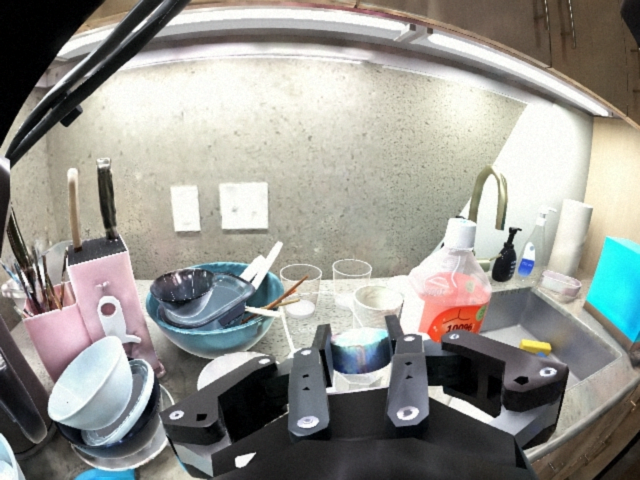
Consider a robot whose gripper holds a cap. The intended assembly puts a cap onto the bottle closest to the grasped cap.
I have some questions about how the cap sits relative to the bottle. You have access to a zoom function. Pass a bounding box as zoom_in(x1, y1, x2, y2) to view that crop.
zoom_in(290, 310, 400, 420)
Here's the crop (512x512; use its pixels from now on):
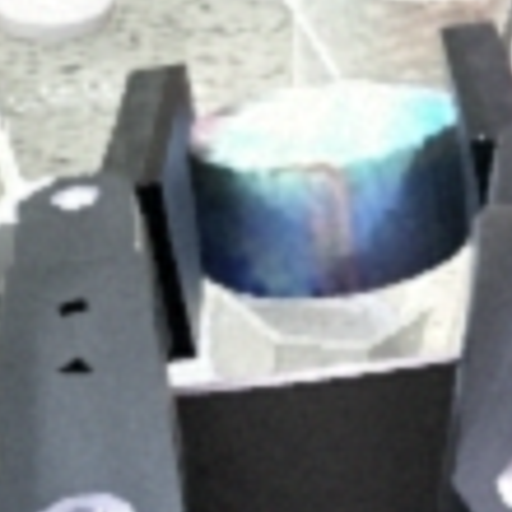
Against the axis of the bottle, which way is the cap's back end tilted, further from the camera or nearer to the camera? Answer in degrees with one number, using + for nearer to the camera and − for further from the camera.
-20
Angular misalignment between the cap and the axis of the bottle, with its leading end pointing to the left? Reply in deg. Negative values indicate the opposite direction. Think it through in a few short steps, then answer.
Leading end at [334, 242]
10 mm back along its center line: [325, 166]
If it were straight, that would be at [344, 180]
The difference has a component of 21.1 px to the left
At about 8.56 px/mm, that's 21.1 / 8.56 = 2.5 mm
Its back end leans asin(2.5 / 10) = 14° that way, so its leading end points to the right
Final answer: -14
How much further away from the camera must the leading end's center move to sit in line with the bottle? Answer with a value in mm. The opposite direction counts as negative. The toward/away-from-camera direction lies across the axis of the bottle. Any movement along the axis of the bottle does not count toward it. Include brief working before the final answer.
Leading end at [334, 242], bottle at [324, 271]
Gap along the axis ≈ 8.2 mm
Pushed straight on, it lands at [326, 290]
Its miss has a component of 18.5 px nearer to the camera
Scale that way ≈ 5.47 px/mm
Offset = 18.5 / 5.47 = 3.4 mm
Final answer: 3.4
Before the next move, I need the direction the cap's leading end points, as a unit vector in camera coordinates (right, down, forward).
[0.14, 0.99, -0.04]
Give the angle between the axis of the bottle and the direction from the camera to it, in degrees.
46°
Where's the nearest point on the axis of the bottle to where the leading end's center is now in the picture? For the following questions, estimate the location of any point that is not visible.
[331, 223]
